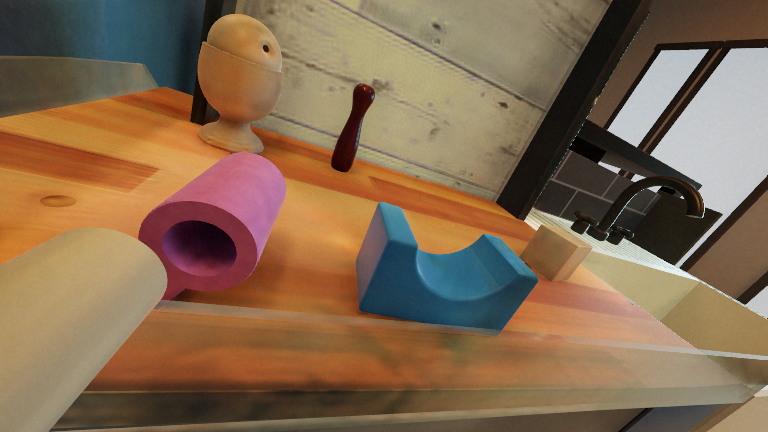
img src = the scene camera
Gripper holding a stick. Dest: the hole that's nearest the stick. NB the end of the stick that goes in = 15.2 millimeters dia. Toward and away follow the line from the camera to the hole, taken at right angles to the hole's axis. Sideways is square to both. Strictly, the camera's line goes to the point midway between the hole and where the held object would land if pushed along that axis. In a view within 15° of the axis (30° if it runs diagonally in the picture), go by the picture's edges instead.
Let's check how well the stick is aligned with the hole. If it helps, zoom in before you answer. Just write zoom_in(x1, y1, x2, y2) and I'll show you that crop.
zoom_in(0, 20, 360, 380)
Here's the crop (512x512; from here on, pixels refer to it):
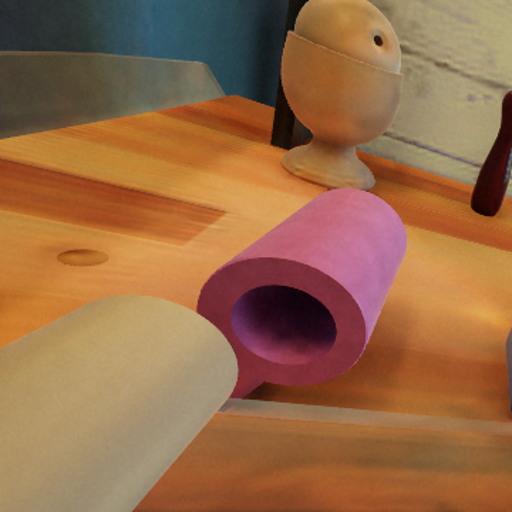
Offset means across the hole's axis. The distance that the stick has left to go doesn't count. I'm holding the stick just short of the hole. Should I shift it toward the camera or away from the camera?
I should shift it away from the camera.
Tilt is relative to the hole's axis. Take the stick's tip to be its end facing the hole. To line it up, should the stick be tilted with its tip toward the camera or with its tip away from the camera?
Tilt it 2° with its tip toward the camera.
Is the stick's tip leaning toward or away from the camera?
It's leaning away from the camera.
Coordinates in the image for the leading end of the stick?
[157, 358]
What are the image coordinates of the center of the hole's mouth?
[285, 326]
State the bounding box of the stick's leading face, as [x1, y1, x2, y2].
[66, 292, 240, 416]
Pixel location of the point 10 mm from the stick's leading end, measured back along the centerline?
[65, 431]
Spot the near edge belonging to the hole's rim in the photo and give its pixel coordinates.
[314, 296]
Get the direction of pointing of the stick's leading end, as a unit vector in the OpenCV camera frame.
[-0.15, -0.39, 0.91]
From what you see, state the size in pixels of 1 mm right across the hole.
6.5
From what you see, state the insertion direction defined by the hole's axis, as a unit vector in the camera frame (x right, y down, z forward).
[-0.14, -0.45, 0.88]
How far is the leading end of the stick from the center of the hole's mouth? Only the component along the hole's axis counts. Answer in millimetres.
24.4 mm
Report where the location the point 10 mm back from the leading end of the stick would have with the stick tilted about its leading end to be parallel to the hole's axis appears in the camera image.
[68, 436]
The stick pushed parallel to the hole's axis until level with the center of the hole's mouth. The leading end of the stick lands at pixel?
[269, 261]
